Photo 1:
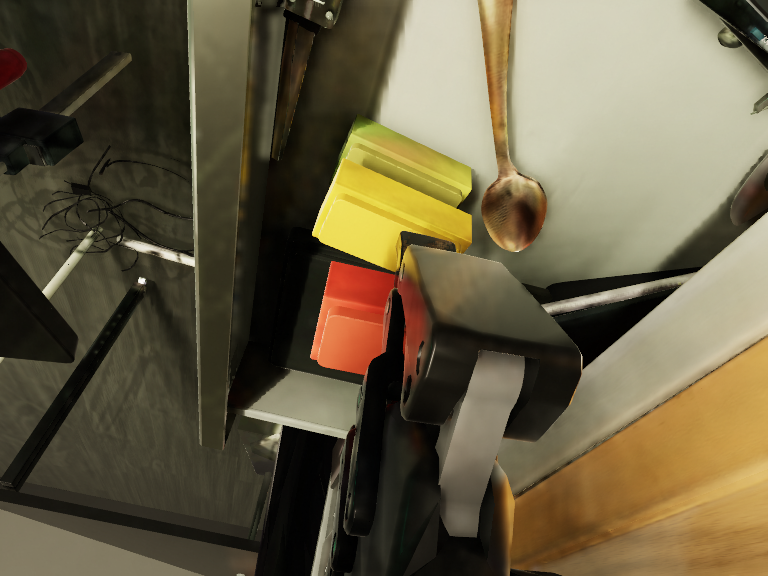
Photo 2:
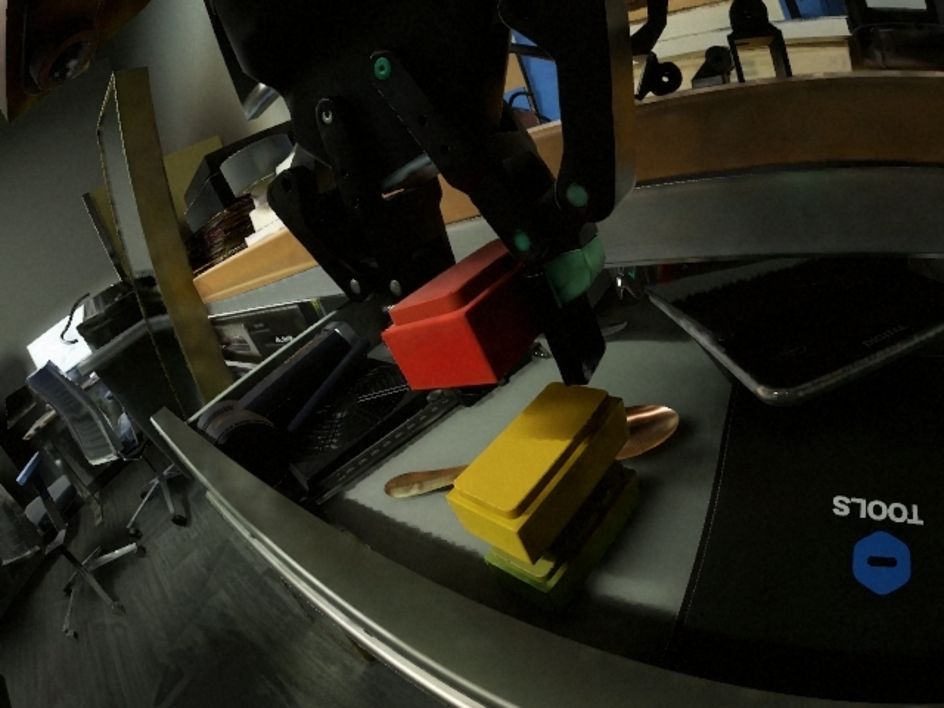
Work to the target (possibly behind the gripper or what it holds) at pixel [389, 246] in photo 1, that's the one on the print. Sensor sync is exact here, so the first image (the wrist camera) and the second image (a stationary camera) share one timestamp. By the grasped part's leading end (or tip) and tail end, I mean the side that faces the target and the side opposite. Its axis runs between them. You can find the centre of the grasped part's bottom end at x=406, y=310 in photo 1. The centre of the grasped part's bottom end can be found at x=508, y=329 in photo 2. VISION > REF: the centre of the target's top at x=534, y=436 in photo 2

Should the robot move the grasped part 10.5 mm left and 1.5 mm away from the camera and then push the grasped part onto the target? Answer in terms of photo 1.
No. Tilt the grasped part's tail end 3° left and 7° away from the camera, pivoting on its leading end. Turn it 11° clockwise, as seen from its tail end. Then make that move, and push it straight on.

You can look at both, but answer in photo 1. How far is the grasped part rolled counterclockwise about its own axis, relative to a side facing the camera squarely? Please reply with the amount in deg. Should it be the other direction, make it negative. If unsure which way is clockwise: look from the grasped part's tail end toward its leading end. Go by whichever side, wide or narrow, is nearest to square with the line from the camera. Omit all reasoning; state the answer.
-15
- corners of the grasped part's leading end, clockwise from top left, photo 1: x=331, y=260, x=502, y=298, x=471, y=353, x=317, y=322
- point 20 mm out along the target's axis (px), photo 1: x=383, y=280
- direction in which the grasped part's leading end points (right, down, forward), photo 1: [0.05, -0.66, 0.75]
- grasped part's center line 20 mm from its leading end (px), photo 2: x=481, y=271
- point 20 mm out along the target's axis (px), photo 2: x=517, y=388
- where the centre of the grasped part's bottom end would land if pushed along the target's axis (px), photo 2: x=539, y=416
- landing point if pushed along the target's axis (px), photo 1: x=413, y=247
